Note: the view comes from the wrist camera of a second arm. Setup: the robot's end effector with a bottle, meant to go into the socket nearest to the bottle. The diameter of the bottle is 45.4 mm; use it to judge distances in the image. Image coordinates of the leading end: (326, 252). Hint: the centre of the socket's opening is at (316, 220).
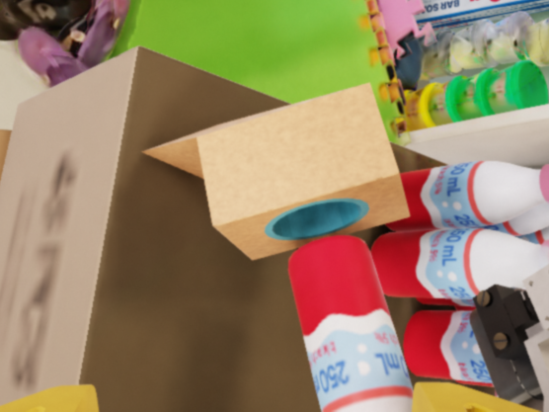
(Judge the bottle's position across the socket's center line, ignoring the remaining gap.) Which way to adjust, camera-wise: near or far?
Near.

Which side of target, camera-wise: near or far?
Far.

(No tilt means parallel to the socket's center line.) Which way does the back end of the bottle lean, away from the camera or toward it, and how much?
Toward the camera, 9 degrees.

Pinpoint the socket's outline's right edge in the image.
(361, 209)

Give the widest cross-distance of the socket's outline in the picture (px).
91 px

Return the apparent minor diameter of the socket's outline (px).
29 px

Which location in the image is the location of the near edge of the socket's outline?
(312, 205)

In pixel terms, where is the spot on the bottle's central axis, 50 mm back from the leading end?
(350, 340)

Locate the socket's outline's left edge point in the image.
(272, 231)

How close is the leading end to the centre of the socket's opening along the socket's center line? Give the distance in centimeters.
1.0 cm

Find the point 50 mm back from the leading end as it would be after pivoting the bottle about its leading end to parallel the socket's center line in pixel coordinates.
(350, 344)

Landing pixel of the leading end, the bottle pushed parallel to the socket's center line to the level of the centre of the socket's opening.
(322, 236)

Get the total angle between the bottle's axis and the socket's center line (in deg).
9 degrees
